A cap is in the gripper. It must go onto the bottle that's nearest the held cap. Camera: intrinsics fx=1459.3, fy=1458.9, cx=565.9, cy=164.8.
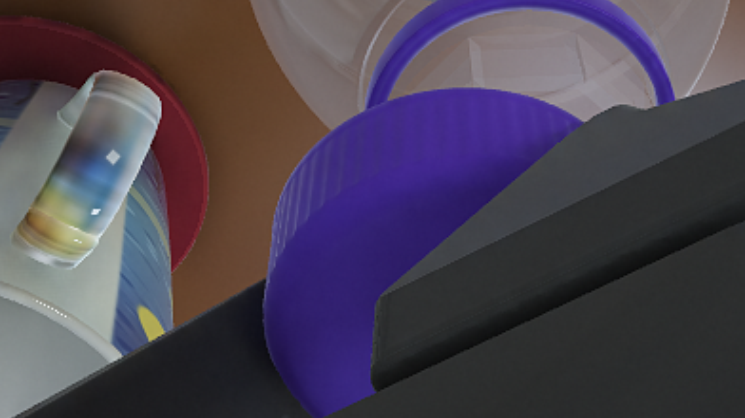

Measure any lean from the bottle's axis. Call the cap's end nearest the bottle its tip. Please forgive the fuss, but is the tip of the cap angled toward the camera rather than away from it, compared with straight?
Yes
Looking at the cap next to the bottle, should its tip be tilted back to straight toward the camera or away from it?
Its tip should be tilted back away from the camera.
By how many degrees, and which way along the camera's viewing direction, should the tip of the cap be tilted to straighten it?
7° away from the camera
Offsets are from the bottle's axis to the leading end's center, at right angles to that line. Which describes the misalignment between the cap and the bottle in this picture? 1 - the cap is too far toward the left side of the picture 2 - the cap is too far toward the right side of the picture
1
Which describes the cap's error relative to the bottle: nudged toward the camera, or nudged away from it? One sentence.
It's nudged toward the camera.
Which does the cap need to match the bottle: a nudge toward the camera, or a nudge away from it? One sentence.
It needs a nudge away from the camera.
